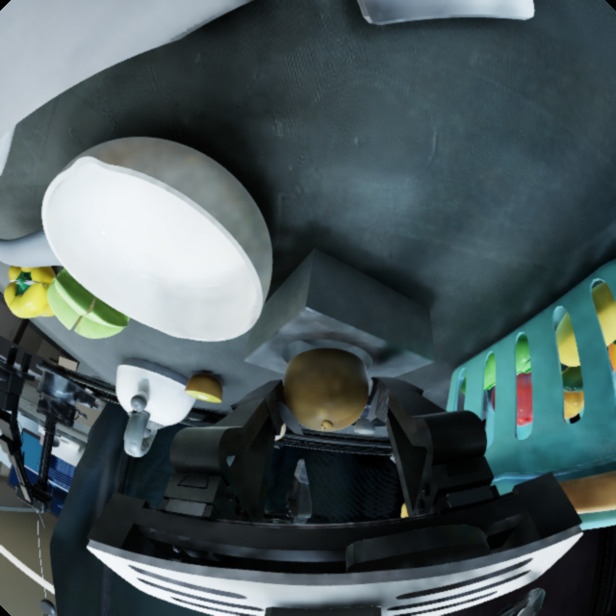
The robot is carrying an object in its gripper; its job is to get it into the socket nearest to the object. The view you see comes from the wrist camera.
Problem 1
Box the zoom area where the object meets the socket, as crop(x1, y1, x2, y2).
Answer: crop(240, 310, 400, 470)
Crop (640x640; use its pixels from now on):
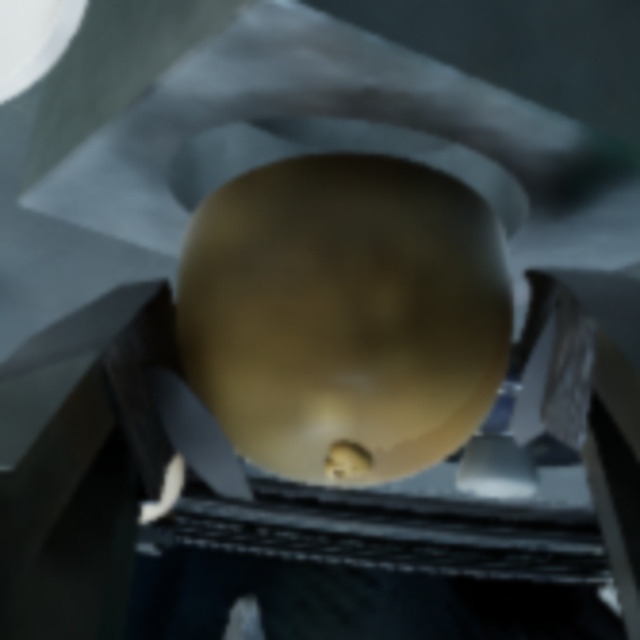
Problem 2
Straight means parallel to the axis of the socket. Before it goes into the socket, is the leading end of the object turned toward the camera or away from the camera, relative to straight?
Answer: away
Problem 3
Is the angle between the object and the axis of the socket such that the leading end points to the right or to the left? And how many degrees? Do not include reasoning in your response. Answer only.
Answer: Left, 6.8 degrees
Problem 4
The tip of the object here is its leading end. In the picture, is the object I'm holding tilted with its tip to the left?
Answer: Yes
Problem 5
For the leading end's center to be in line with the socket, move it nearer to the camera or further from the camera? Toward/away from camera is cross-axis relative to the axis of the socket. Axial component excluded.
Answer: Nearer
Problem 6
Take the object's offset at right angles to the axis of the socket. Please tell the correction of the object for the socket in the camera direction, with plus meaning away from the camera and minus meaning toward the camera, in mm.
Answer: -2.8 mm
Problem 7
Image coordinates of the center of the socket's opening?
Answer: [343, 202]
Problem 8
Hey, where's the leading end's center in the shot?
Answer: [340, 257]
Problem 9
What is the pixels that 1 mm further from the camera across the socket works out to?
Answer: 2.8
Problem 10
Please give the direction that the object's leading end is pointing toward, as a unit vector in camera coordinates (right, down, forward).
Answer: [0.00, -0.64, 0.77]
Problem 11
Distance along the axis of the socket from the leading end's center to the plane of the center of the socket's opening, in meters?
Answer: 0.0071 m
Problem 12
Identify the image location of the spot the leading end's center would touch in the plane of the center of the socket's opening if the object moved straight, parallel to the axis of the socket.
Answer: [345, 210]
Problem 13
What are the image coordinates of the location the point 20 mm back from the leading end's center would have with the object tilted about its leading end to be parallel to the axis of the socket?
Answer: [325, 393]
